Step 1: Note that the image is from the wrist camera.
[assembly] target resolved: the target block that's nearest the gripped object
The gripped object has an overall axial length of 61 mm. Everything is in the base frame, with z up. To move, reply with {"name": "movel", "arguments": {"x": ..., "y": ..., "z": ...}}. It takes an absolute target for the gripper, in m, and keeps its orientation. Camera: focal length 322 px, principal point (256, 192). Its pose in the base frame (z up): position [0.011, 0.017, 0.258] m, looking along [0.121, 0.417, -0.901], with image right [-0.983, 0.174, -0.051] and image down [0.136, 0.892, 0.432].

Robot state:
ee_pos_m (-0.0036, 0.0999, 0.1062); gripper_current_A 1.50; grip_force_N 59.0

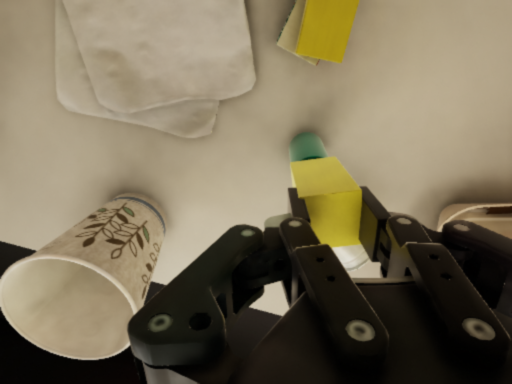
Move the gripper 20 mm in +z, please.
{"name": "movel", "arguments": {"x": -0.0036, "y": 0.0999, "z": 0.1262}}
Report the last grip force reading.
59.0 N
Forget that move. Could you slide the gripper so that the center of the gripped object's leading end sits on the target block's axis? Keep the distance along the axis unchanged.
{"name": "movel", "arguments": {"x": -0.0034, "y": 0.0983, "z": 0.1062}}
